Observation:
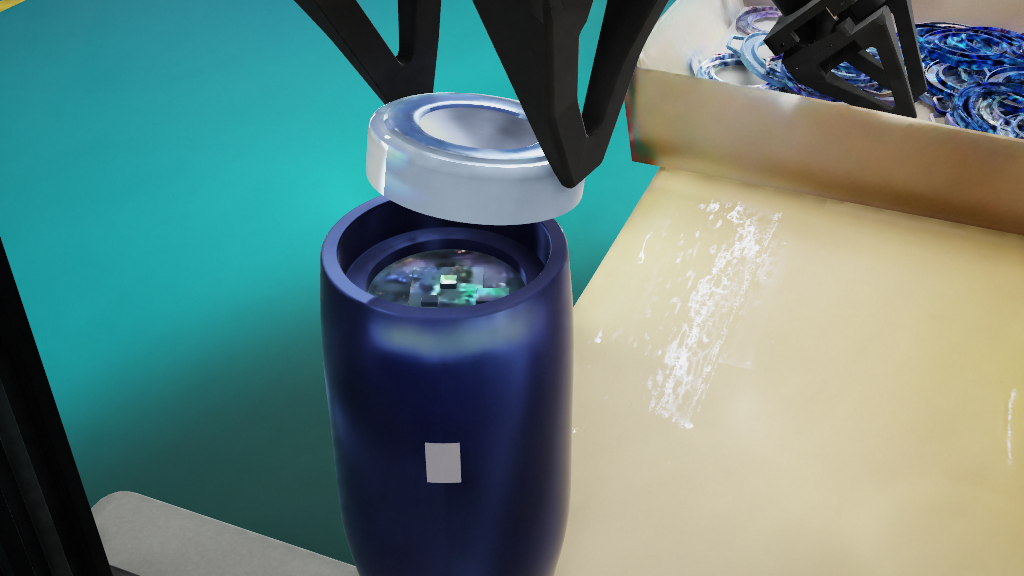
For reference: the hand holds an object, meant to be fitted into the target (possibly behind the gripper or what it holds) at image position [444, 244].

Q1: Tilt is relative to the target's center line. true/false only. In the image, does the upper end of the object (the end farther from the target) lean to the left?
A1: false
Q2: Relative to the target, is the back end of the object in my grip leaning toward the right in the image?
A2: Yes
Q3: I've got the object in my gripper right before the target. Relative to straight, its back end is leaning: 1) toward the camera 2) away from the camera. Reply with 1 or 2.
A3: 2
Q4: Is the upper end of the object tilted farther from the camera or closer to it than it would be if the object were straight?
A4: farther
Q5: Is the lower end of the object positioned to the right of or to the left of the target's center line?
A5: right
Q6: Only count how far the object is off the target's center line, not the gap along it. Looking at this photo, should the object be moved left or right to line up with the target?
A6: It should be moved left.
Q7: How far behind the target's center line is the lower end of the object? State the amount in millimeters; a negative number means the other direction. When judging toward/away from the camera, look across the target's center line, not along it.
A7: -3.9
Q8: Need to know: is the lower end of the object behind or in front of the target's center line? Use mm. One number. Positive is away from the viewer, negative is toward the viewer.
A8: -3.9
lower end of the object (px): (475, 177)
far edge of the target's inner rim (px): (444, 190)
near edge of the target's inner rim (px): (445, 308)
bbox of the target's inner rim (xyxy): [337, 191, 550, 307]
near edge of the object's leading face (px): (480, 224)
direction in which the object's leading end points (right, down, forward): [-0.12, 0.87, 0.47]
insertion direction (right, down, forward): [0.00, 0.81, 0.58]
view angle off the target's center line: 57.0°
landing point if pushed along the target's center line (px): (476, 250)
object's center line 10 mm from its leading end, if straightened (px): (474, 145)
